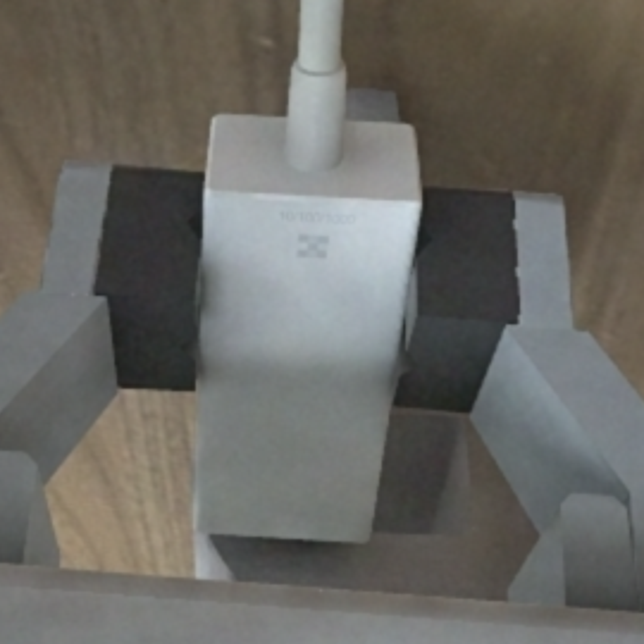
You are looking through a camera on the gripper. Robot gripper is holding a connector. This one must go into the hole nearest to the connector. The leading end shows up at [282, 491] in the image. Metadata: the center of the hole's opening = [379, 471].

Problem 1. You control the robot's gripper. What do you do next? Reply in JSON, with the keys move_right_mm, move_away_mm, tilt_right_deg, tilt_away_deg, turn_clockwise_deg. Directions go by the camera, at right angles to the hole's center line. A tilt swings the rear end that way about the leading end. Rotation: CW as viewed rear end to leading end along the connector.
{"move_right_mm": 11.6, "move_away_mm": 6.5, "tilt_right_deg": 1, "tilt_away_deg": -13, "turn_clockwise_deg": -1}
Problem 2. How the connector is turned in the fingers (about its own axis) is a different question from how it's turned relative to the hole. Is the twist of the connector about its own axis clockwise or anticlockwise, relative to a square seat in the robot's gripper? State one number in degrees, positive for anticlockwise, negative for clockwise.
1
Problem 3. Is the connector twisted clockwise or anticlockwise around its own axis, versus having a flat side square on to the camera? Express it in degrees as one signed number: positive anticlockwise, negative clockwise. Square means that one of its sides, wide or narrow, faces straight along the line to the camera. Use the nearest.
2
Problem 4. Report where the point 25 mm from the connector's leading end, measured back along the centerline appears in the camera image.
[294, 340]
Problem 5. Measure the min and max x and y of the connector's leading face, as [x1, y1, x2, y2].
[192, 440, 369, 546]
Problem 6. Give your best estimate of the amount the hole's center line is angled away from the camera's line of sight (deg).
30°
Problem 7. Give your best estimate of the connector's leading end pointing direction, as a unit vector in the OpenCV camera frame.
[-0.02, 0.73, 0.69]
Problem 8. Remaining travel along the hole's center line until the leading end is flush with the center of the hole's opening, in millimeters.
2.8 mm
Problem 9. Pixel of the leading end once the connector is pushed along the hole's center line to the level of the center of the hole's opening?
[281, 502]
